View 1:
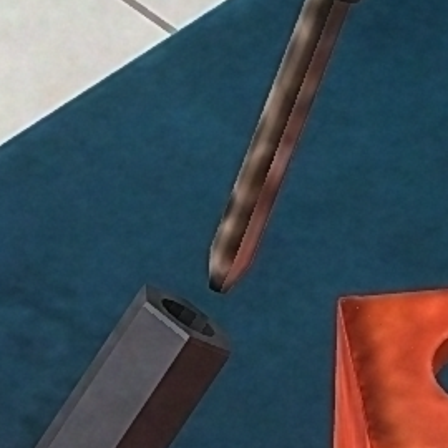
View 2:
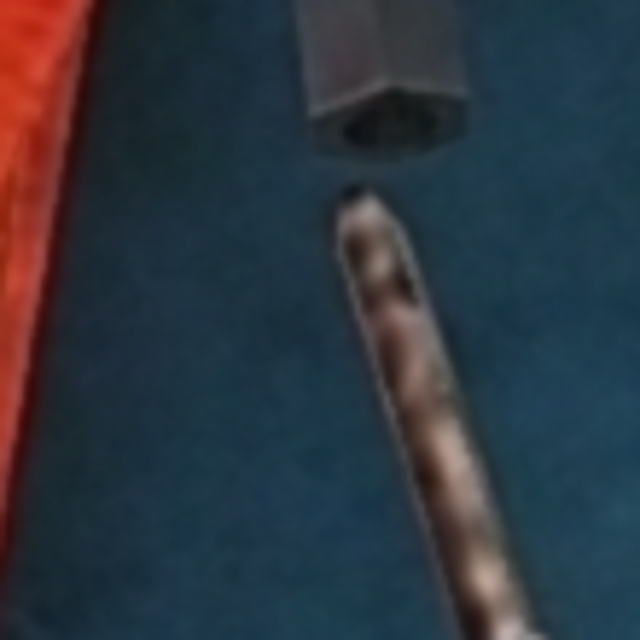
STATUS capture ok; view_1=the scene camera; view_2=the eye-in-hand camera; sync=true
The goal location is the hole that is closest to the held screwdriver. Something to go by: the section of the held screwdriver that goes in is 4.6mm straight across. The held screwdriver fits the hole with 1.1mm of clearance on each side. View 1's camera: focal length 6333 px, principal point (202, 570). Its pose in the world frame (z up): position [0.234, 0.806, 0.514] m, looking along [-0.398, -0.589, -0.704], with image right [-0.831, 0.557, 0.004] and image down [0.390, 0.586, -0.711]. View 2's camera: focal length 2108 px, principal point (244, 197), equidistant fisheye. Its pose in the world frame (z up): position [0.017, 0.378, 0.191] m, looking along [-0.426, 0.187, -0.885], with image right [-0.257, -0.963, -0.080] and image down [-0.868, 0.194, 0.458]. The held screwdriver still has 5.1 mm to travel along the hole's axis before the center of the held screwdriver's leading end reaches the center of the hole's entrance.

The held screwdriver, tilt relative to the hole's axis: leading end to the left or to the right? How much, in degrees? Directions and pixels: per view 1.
12 degrees right
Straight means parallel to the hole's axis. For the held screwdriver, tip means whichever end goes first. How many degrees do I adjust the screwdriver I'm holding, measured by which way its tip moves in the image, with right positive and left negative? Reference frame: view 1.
-12°
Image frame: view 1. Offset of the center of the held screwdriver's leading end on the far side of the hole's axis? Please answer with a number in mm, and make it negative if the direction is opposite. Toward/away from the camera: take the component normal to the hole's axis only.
-3.1
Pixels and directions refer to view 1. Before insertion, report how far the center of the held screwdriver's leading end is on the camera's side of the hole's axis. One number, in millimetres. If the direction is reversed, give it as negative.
3.1
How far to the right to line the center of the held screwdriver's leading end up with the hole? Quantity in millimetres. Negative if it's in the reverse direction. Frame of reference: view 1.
-1.0
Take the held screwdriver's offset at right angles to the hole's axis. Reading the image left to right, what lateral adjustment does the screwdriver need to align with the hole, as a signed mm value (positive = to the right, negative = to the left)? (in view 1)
-1.0 mm
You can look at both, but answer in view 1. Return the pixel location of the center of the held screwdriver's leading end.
(217, 290)
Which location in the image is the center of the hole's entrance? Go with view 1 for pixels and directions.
(188, 317)
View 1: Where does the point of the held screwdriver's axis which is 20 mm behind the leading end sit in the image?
(284, 116)
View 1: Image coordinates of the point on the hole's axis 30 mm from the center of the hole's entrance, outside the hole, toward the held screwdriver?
(342, 87)
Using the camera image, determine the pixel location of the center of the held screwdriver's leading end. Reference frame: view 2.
(356, 193)
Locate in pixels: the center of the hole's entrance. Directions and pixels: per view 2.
(390, 127)
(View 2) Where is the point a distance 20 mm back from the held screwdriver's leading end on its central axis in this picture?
(440, 452)
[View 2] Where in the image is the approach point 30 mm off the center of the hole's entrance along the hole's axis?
(451, 552)
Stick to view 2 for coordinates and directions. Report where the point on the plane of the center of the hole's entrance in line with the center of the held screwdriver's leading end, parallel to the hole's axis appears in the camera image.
(346, 124)
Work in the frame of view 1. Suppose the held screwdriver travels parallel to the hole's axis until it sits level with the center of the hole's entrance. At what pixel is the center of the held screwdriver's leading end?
(191, 328)
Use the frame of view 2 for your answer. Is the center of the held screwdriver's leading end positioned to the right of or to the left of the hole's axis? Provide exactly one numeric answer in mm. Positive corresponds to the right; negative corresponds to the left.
-2.9
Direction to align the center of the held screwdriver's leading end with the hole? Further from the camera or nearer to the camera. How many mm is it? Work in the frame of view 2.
1.4 mm further
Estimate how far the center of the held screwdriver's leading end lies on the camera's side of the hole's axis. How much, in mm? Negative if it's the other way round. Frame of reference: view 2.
1.4
